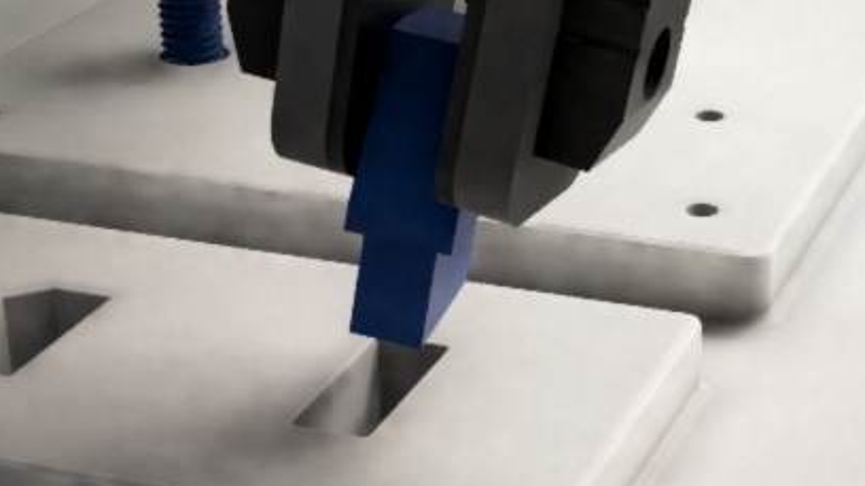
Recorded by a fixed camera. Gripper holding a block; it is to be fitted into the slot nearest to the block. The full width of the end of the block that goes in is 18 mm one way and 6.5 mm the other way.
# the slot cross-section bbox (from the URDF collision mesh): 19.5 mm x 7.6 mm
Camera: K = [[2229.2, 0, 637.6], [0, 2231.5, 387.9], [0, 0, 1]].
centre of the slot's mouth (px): (372,383)
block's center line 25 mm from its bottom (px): (453,39)
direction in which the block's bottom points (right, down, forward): [-0.19, 0.90, 0.40]
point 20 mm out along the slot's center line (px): (363,181)
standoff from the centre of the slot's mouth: 9 mm
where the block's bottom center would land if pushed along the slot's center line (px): (412,390)
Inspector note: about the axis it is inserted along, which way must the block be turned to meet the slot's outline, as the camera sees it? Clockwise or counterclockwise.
clockwise
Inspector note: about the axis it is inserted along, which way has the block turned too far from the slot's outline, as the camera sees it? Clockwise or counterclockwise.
counterclockwise
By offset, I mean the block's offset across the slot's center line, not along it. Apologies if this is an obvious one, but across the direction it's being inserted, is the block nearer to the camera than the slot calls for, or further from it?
nearer
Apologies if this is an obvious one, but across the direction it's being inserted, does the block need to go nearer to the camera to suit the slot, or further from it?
further
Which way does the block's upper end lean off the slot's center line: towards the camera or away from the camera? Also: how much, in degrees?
away, 2°
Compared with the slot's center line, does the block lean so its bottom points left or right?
left
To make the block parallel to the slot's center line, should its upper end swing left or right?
left
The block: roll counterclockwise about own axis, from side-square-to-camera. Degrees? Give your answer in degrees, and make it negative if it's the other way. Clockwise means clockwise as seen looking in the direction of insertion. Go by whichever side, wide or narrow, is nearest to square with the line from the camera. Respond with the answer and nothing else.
-11
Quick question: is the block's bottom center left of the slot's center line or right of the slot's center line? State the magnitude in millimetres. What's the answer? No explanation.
right, 4 mm
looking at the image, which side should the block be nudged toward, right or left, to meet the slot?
left
